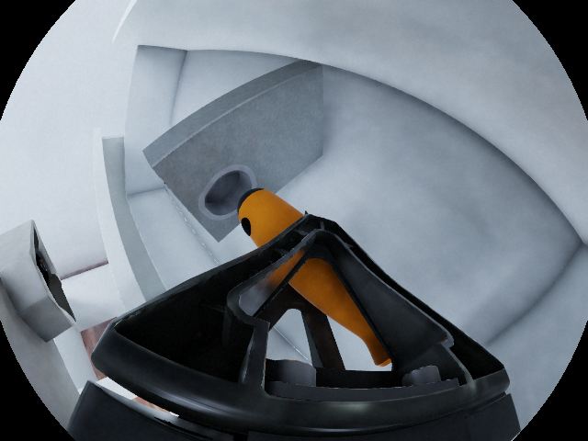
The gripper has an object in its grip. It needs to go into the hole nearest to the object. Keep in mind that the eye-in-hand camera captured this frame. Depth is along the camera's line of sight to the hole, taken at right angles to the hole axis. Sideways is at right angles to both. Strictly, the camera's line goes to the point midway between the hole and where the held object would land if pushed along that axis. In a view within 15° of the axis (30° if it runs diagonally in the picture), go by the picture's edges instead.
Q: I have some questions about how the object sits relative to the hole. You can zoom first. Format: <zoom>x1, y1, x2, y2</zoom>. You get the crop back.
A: <zoom>170, 100, 440, 370</zoom>
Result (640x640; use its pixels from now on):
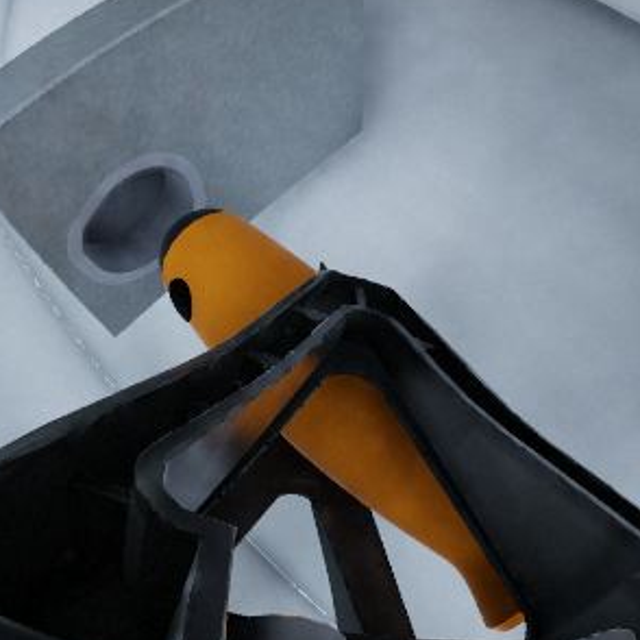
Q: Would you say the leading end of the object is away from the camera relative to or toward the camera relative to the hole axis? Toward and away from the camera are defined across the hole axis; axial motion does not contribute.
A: away
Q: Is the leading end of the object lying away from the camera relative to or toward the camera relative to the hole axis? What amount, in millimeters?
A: 3.6 mm away
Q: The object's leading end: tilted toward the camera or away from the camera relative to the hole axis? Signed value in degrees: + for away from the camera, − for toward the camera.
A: 7
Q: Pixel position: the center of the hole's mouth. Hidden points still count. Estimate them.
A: [141, 222]
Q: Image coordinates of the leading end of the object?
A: [192, 242]
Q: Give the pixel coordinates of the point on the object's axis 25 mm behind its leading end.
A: [260, 310]
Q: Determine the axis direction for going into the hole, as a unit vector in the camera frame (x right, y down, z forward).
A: [-0.70, -0.59, 0.40]
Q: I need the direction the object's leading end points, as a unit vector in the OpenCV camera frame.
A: [-0.64, -0.57, 0.51]
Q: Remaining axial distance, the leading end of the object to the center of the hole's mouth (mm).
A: 11.9 mm
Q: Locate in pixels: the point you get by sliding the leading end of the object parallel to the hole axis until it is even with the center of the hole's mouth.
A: [162, 214]
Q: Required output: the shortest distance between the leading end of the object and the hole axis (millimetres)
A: 5.8
